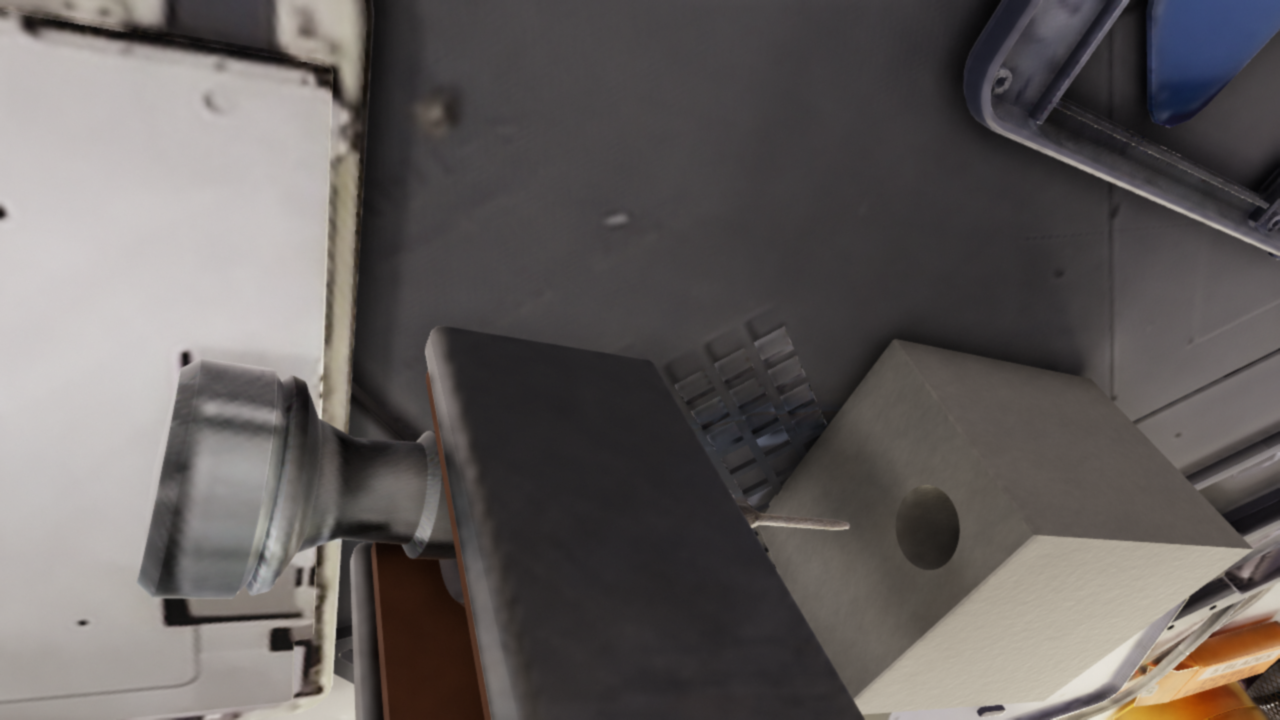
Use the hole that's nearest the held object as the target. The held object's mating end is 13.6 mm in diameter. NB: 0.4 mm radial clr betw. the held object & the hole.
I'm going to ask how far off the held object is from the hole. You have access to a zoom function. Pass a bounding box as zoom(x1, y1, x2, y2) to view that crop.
zoom(640, 320, 1040, 720)
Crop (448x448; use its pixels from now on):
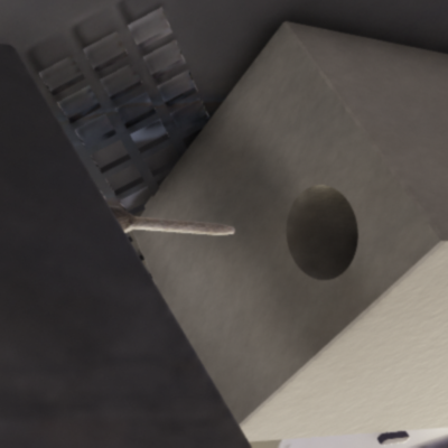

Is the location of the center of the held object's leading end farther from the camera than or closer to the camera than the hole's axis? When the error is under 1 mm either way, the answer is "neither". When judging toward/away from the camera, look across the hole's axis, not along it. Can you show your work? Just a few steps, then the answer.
Leading end at [233, 230], hole at [320, 232]
Gap along the axis ≈ 21.4 mm
Pushed straight in, it lands at [344, 237]
Its miss has a component of 24.5 px closer to the camera
Scale that way ≈ 5.2 px/mm
Offset = 24.5 / 5.2 = 4.7 mm
Final answer: Closer

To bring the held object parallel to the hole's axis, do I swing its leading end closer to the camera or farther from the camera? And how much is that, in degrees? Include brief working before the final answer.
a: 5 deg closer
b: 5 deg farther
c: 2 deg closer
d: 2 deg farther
If it were straight, the held object would be seen about 48° from end-on
It's seen about 43° from end-on
Its tail end leans 48 - 43 = 5° closer to the camera, so its leading end points farther from the camera
Final answer: a

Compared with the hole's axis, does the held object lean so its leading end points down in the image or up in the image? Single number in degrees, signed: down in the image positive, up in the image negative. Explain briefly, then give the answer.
Leading end at [233, 230]
10 mm back along its center line: [180, 226]
If it were straight, that would be at [175, 226]
The difference has a component of 0.9 px up in the image
At about 7.67 px/mm, that's 0.9 / 7.67 = 0.1 mm
Its tail end leans asin(0.1 / 10) = 1° that way, so its leading end points down in the image
Final answer: 1

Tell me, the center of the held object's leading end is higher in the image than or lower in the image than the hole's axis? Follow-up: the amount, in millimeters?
Lower, 0.6 mm

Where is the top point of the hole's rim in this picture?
[320, 184]

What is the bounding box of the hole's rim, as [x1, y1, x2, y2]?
[286, 184, 358, 280]

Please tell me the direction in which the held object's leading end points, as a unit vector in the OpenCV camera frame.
[0.84, 0.17, 0.51]
